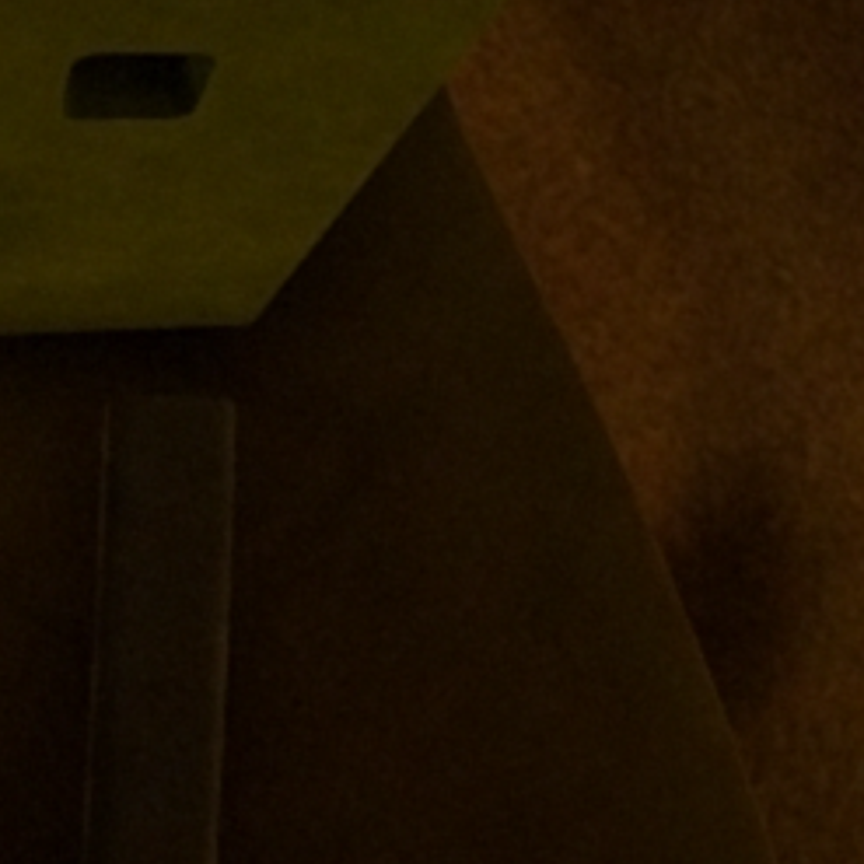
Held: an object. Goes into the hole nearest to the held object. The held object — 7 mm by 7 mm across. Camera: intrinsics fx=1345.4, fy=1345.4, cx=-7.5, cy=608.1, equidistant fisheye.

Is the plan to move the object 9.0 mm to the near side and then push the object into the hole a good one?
Not yet. Tilt the object's rear end 8° right, pivoting on its leading end. Roll it 5° clockwise, as seen from its rear end. Then make that move, and slide it straight in.
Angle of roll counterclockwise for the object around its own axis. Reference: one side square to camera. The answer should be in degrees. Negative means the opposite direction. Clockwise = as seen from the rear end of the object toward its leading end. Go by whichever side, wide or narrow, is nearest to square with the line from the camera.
-6
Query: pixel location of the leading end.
[167, 410]
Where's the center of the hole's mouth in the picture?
[136, 87]
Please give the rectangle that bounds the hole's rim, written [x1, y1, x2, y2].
[57, 53, 221, 120]
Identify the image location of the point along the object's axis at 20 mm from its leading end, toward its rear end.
[152, 765]
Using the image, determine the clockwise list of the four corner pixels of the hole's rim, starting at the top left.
[73, 54], [221, 53], [192, 118], [57, 120]
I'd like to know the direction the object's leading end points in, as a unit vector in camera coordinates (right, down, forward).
[0.06, -1.00, 0.08]
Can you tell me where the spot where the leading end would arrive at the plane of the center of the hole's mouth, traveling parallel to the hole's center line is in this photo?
[138, 155]
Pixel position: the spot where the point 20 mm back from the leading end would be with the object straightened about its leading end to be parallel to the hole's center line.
[200, 764]
